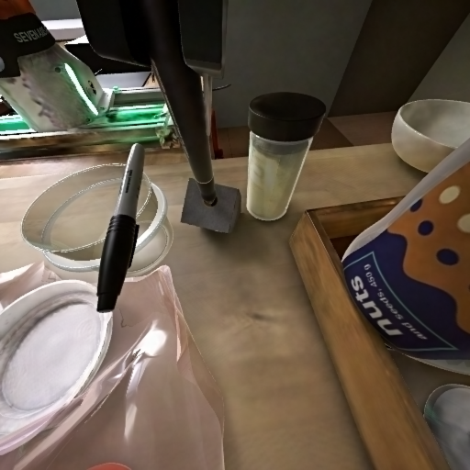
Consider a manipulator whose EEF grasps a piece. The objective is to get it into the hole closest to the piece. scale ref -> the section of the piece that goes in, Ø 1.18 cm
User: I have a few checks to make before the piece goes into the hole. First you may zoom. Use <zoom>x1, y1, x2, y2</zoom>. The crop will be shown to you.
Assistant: <zoom>160, 150, 260, 250</zoom>
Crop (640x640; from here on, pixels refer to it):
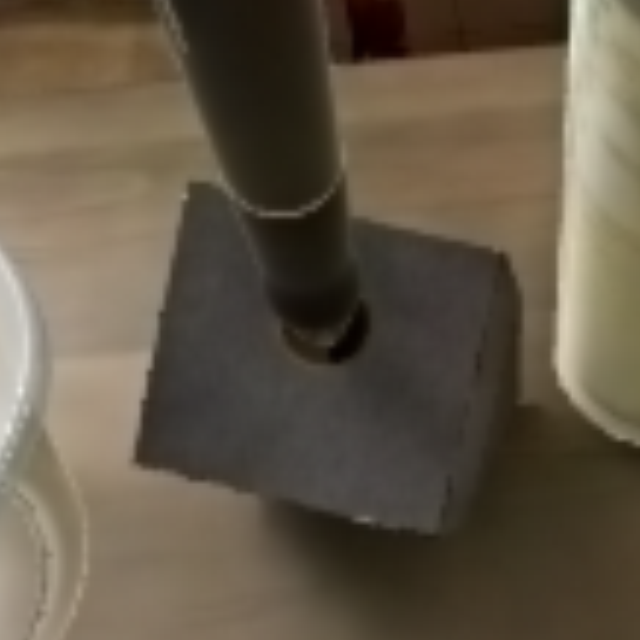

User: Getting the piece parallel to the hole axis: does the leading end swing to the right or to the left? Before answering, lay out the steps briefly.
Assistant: Leading end at [326, 338]
50 mm back along its center line: [283, 168]
If it were straight, that would be at [195, 279]
The difference has a component of 84.9 px to the right
At about 10.82 px/mm, that's 84.9 / 10.82 = 7.8 mm
Its back end leans asin(7.8 / 50) = 9° that way, so its leading end points to the left
Answer: right

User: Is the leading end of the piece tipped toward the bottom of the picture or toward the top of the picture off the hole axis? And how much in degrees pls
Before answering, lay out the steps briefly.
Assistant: Leading end at [326, 338]
50 mm back along its center line: [283, 168]
If it were straight, that would be at [195, 279]
The difference has a component of 113.2 px toward the top of the picture
At about 11.37 px/mm, that's 113.2 / 11.37 = 10.0 mm
Its back end leans asin(10.0 / 50) = 12° that way, so its leading end points toward the bottom of the picture
Answer: down, 12°

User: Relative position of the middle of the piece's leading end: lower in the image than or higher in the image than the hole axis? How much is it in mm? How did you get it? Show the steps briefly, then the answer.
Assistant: Leading end at [326, 338], hole at [324, 320]
Gap along the axis ≈ 0.4 mm
Pushed straight in, it lands at [327, 338]
Its miss has a component of 18.0 px toward the bottom of the picture
Scale that way ≈ 7.36 px/mm
Offset = 18.0 / 7.36 = 2.4 mm
Answer: lower, 2.4 mm
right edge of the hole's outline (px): [368, 319]
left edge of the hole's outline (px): [280, 320]
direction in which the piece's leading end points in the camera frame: [-0.07, 0.11, 0.99]
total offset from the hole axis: 2.5 mm
